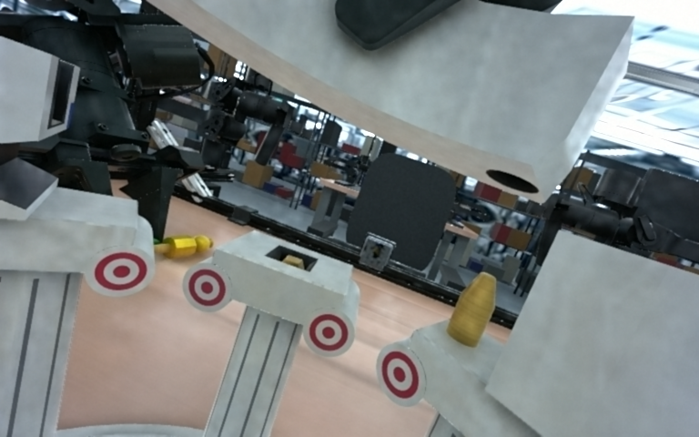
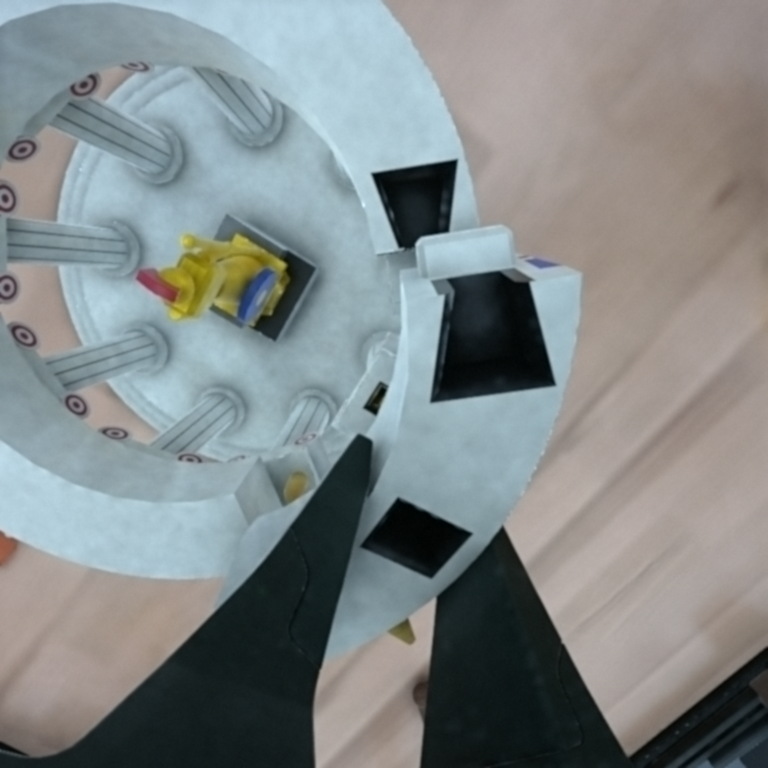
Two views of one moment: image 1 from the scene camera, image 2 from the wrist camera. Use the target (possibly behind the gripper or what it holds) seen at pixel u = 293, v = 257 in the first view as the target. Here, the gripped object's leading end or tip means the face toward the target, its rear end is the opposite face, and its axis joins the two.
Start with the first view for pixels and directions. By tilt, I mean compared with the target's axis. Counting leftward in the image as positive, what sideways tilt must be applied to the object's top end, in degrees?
8.9°

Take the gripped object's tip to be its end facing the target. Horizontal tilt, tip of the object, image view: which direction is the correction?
Right

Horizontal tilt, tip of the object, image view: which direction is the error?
Left

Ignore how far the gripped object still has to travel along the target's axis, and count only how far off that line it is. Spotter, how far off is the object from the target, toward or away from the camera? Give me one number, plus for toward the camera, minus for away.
+1 mm

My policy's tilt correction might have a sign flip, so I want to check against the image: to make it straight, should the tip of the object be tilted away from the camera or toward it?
The tip should be tilted away from the camera.

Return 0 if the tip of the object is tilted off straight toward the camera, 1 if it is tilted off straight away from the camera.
0

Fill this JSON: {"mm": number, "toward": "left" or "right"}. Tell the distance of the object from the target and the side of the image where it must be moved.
{"mm": 2, "toward": "right"}
